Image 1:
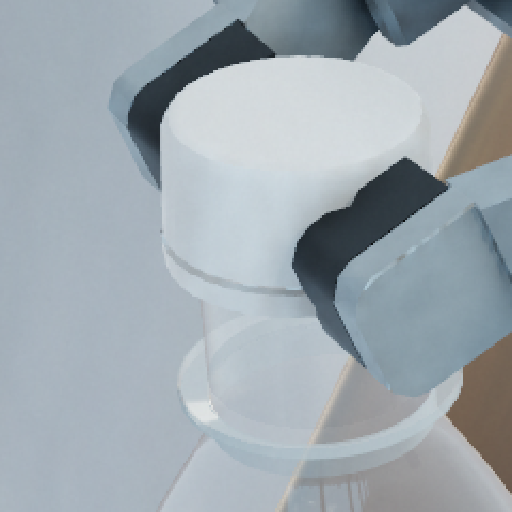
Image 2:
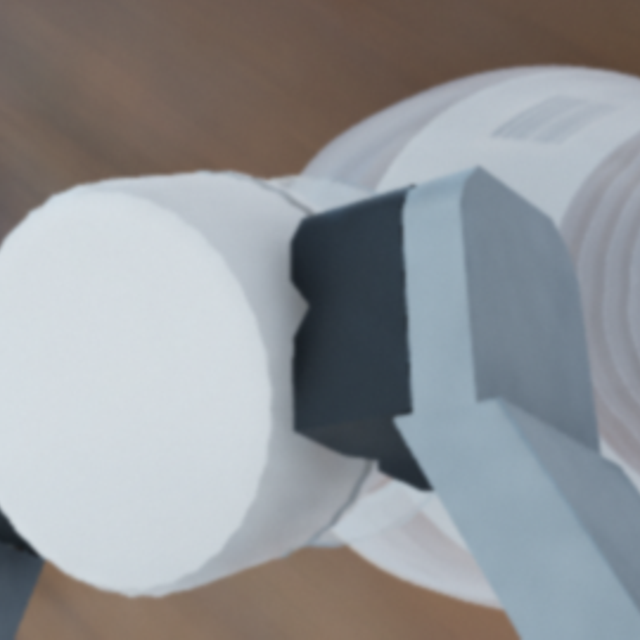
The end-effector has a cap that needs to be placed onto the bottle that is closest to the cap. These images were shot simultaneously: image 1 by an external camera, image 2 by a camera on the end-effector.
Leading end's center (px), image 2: (234,359)
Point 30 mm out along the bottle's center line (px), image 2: (95,378)
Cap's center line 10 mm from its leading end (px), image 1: (296,175)
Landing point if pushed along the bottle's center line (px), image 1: (308,358)
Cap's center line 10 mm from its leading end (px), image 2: (166,373)
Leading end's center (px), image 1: (299,252)
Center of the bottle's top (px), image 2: (300,356)
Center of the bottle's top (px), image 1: (319,367)

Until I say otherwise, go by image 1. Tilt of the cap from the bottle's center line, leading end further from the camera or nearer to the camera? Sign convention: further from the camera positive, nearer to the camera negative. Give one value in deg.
-2

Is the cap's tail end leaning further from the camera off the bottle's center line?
Yes
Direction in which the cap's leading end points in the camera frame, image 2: [0.59, 0.09, 0.80]

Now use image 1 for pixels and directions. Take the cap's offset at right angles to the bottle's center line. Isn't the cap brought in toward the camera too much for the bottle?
No

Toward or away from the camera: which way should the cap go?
Toward the camera
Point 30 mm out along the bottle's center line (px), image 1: (301,142)
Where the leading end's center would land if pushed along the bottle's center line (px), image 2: (322,350)
